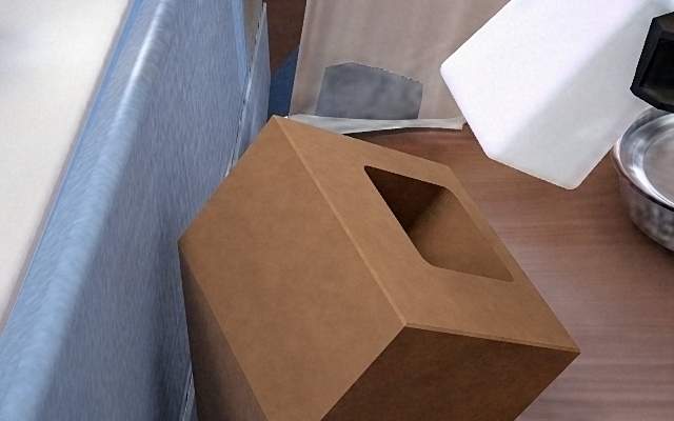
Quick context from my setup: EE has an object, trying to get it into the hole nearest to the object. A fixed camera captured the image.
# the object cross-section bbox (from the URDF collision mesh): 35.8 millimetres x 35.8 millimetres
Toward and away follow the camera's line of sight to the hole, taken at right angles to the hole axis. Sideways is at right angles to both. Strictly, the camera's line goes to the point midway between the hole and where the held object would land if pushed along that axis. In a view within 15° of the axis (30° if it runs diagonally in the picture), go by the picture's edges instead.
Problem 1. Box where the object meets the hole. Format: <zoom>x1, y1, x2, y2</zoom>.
<zoom>254, 0, 674, 420</zoom>
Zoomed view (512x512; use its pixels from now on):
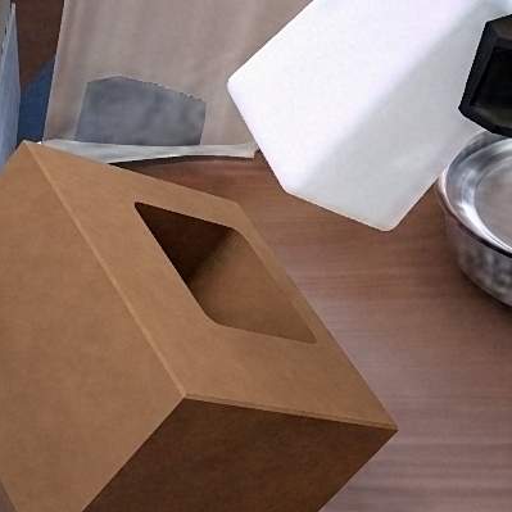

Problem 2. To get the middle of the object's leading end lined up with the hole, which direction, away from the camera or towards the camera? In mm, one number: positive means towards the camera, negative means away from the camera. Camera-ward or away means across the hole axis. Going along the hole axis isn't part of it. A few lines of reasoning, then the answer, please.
Leading end at (303,161), hole at (226,273)
Gap along the axis ≈ 28.9 mm
Pushed straight in, it lands at (222,256)
Its miss has a component of 9.8 px away from the camera
Scale that way ≈ 1.65 px/mm
Offset = 9.8 / 1.65 = 5.9 mm
Answer: 5.9

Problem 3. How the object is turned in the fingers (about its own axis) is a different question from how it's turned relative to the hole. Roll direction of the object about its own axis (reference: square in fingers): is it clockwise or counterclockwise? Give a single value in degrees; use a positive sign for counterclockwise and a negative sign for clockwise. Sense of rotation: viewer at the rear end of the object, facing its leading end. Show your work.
Across its leading end, its midline runs from (272,109) to (337,217)
Square in the fingers, that would run from (268,107) to (341,219)
So it's rolled about 5° clockwise
Answer: -5

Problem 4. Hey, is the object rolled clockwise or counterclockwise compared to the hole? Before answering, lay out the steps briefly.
Across its leading end, its midline runs from (272,109) to (337,217)
Matched to the hole, that would run from (267,107) to (342,219)
So it's rolled about 6° clockwise
Answer: Clockwise

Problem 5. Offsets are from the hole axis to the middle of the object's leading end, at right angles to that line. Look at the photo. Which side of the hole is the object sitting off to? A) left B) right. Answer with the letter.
A

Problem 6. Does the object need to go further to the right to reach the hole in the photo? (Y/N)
Y

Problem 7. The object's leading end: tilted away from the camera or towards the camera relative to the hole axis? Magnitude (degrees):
Away, 2°
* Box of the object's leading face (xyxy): [219, 84, 388, 238]
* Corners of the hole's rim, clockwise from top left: (129,199), (239,229), (322,346), (211,323)
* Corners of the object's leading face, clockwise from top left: (219,84), (322,132), (388,238), (282,195)
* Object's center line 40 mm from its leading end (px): (433,26)
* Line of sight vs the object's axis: 71°
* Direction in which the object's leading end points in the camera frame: [-0.61, 0.66, 0.44]
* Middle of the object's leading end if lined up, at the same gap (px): (309,177)
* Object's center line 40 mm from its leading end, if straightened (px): (426,19)
